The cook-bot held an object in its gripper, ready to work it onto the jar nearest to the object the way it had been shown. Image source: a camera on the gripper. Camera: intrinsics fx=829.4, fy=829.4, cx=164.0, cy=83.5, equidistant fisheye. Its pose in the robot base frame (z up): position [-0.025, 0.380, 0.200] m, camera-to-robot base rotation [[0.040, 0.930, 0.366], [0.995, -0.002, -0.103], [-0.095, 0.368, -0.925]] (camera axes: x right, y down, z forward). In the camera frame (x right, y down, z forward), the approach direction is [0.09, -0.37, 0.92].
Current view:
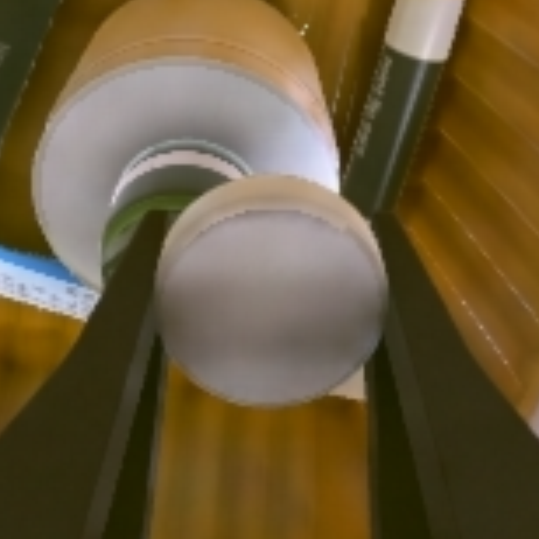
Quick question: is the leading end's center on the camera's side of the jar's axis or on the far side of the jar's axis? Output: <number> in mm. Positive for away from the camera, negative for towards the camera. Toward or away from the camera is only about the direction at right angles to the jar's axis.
-14.1

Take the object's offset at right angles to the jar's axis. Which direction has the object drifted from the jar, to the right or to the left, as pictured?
It has drifted to the right.

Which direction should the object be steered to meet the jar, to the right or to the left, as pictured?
It should be steered to the left.

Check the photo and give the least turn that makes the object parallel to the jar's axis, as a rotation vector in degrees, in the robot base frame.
[0, 11, 0]

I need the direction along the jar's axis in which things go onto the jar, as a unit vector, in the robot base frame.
[0.00, 0.00, -1.00]

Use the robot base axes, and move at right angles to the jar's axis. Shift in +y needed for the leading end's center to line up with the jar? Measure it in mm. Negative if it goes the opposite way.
-14.6

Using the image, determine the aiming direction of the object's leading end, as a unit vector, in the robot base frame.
[0.19, 0.00, -0.98]

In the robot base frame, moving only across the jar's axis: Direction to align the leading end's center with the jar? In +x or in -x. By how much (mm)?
13.3 mm +x

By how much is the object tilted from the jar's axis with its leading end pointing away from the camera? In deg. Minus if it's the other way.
11

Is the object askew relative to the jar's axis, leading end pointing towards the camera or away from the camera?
away

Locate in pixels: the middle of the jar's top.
x=177, y=295

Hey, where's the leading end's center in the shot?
x=269, y=280

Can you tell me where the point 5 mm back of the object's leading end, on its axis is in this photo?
x=270, y=295

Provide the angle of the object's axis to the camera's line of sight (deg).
24

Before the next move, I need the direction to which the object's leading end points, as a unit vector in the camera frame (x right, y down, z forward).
[0.10, -0.19, 0.98]

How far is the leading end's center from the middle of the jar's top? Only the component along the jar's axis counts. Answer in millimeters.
14.2 mm

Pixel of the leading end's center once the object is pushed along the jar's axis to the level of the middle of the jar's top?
x=268, y=228

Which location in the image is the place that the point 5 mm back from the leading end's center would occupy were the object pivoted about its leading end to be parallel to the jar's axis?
x=270, y=301

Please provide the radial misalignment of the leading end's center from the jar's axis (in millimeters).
19.8
